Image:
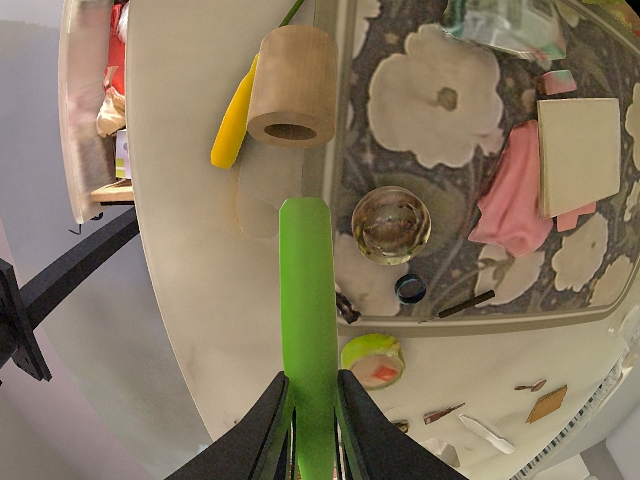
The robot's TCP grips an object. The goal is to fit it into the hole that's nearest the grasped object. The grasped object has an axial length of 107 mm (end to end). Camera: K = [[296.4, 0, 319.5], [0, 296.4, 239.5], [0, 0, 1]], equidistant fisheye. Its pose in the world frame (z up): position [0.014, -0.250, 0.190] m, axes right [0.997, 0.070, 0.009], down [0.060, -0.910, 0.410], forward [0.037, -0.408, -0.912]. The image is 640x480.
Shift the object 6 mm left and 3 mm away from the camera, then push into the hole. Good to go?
Not yet. Tilt the object's back end 6° left, pivoting on its leading end. Then make that move, and slide it straight in.
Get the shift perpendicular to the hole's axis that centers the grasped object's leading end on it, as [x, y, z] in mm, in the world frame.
[-6.6, -1.3, -2.3]
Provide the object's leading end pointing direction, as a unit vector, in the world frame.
[-0.10, 0.87, -0.48]
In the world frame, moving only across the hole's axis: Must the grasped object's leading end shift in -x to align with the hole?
yes
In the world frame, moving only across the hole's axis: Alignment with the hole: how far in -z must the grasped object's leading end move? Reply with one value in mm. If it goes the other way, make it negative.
2
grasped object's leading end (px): (304, 200)
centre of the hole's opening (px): (290, 132)
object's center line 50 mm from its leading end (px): (311, 358)
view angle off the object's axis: 78°
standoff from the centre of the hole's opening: 24 mm
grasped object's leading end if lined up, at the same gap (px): (284, 200)
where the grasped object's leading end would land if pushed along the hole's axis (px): (309, 130)
